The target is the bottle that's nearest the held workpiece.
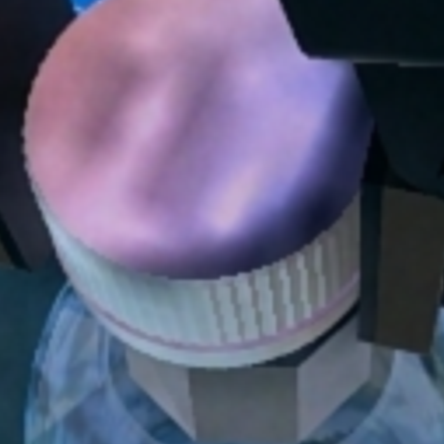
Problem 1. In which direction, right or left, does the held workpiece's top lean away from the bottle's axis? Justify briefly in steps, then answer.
Bottom at (220, 208)
20 mm back along its center line: (201, 111)
If it were straight, that would be at (210, 82)
The difference has a component of 11.2 px left
At about 11.62 px/mm, that's 11.2 / 11.62 = 1.0 mm
Its top leans asin(1.0 / 20) = 3° that way, so its bottom points right
=> Left
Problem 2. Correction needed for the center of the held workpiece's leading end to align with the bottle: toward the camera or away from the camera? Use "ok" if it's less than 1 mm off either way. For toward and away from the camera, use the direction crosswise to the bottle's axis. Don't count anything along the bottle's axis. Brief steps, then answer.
Bottom at (220, 208), bottle at (244, 250)
Gap along the axis ≈ 3.7 mm
Pushed straight on, it lands at (221, 228)
Its miss has a component of 22.8 px away from the camera
Scale that way ≈ 8.67 px/mm
Offset = 22.8 / 8.67 = 2.6 mm
=> Toward
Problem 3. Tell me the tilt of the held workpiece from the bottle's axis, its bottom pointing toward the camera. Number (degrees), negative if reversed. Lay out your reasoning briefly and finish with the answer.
If it were straight, the held workpiece would be seen about 33° from end-on
It's seen about 25° from end-on
Its top leans 33 - 25 = 8° toward the camera, so its bottom points away from the camera
=> -8
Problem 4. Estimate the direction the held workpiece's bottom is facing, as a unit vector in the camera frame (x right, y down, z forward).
[0.10, 0.49, 0.86]
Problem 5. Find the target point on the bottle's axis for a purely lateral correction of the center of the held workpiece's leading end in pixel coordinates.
(243, 229)
